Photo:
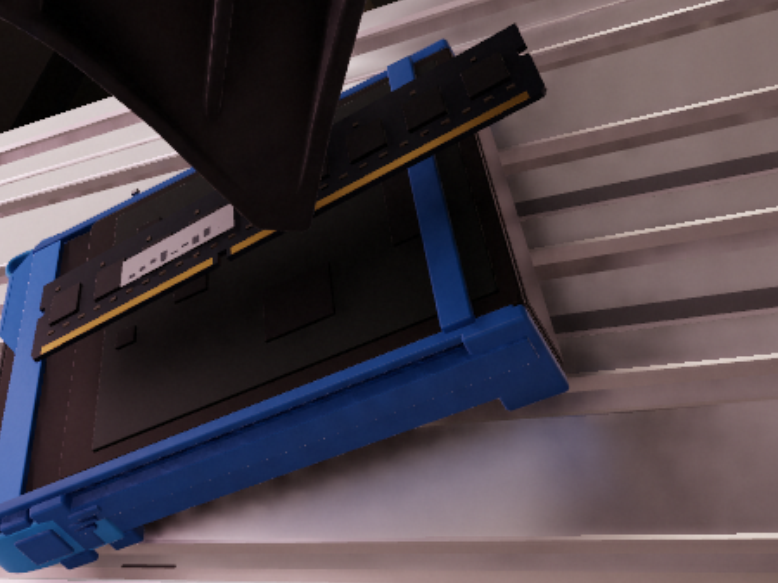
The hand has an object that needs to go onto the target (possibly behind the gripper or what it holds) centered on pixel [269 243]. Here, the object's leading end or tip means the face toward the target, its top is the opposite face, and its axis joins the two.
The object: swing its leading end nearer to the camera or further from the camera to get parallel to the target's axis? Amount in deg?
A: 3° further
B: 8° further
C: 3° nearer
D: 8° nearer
A
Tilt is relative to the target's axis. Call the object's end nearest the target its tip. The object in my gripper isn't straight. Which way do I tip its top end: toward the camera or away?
Toward the camera.
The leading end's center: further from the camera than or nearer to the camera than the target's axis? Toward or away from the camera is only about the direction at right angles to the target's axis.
nearer
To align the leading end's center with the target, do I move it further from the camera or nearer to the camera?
further
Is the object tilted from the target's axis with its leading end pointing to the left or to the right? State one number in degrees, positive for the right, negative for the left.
1
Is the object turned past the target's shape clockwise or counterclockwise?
counterclockwise
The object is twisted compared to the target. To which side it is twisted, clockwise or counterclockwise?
Counterclockwise
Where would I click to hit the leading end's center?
(264, 209)
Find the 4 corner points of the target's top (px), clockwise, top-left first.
(115, 203), (431, 44), (502, 304), (86, 466)
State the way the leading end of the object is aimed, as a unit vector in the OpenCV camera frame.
[0.59, 0.65, 0.48]
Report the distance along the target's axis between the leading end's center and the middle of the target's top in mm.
19.2 mm
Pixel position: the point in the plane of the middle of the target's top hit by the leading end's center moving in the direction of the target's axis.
(302, 262)
